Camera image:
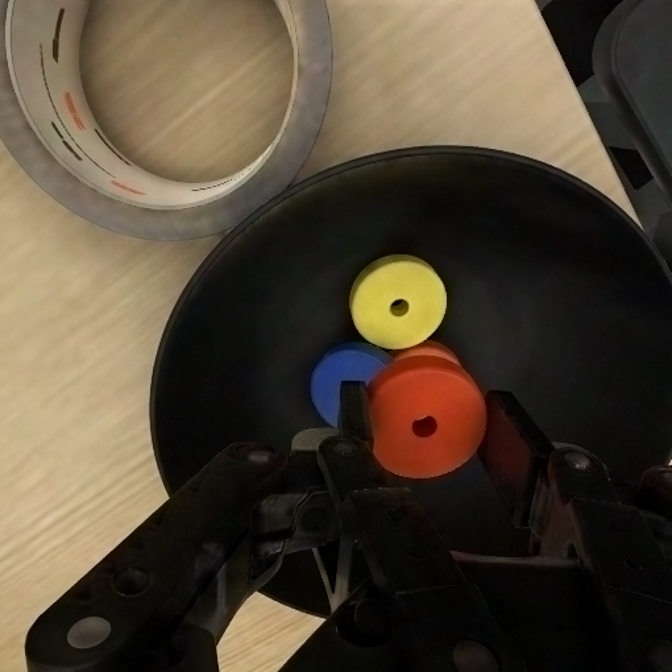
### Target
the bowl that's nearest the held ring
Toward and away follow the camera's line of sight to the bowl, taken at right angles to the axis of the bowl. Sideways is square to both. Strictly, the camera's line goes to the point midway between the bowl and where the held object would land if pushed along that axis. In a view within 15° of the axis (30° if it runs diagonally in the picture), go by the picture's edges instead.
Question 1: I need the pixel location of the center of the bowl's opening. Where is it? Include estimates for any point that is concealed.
(427, 430)
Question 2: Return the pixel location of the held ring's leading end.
(418, 408)
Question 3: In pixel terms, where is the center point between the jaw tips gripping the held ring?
(420, 413)
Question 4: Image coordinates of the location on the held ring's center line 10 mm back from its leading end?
(424, 425)
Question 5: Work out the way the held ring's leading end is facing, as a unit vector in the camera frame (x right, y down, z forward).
[-0.03, -0.36, 0.93]
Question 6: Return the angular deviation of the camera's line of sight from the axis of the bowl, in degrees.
34.6 deg
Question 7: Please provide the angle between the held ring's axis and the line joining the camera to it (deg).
29.8 deg
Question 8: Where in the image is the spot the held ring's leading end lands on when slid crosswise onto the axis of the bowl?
(429, 434)
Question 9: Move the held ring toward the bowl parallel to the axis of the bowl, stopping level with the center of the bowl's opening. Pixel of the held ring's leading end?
(417, 405)
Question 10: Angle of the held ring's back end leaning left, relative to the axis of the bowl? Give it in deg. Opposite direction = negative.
1.4
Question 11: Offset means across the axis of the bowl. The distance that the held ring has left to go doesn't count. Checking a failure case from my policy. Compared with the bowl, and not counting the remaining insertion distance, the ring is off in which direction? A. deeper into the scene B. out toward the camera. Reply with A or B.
B
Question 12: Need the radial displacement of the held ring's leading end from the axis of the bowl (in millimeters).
10.0 mm
